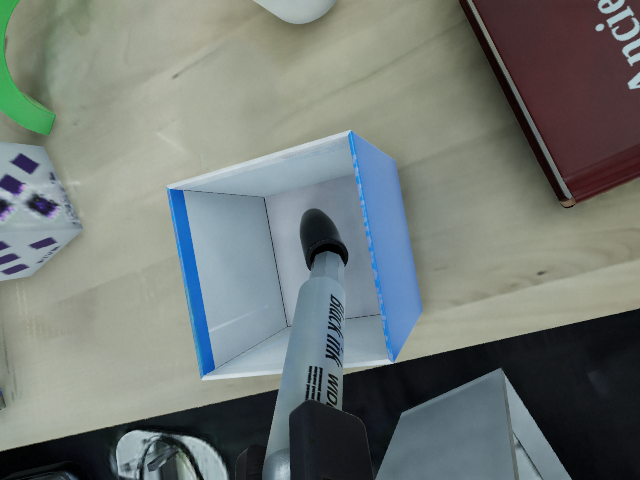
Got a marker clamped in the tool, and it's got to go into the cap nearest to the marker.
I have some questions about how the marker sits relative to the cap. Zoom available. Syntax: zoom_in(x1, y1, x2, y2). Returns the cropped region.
zoom_in(280, 210, 410, 340)
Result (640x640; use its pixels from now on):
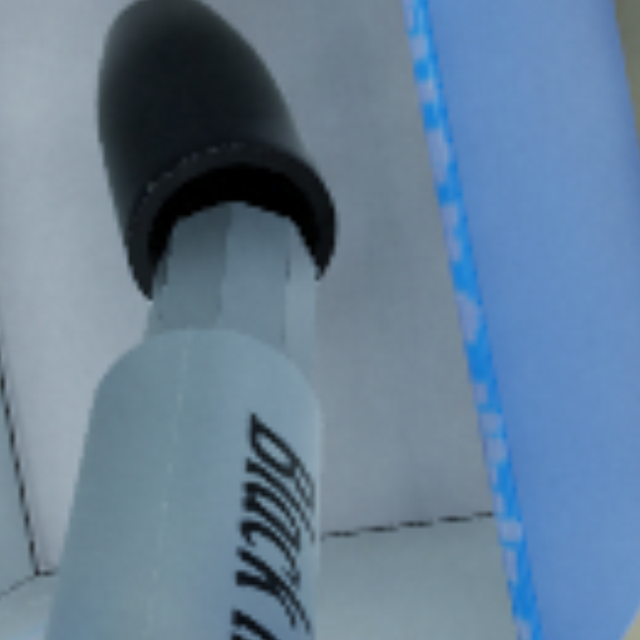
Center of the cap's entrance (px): (233, 240)
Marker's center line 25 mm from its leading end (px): (220, 409)
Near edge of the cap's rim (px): (208, 168)
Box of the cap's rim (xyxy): [148, 164, 317, 314]
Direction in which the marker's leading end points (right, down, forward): [0.07, -0.46, 0.89]
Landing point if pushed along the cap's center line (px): (231, 255)
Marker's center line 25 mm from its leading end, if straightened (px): (284, 409)

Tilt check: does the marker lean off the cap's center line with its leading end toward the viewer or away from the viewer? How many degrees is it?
4.2 deg away

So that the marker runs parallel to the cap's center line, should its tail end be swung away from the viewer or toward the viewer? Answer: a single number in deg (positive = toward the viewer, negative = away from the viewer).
-4.2

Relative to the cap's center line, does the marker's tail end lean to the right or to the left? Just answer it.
Left

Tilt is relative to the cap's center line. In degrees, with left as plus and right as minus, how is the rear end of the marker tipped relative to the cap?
+12.7°

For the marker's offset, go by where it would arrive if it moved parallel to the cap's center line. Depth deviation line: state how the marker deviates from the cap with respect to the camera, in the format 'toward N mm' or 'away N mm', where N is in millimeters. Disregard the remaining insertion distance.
away 2 mm

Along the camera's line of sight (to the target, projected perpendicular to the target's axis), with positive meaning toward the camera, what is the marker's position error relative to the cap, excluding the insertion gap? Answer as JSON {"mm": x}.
{"mm": -2}
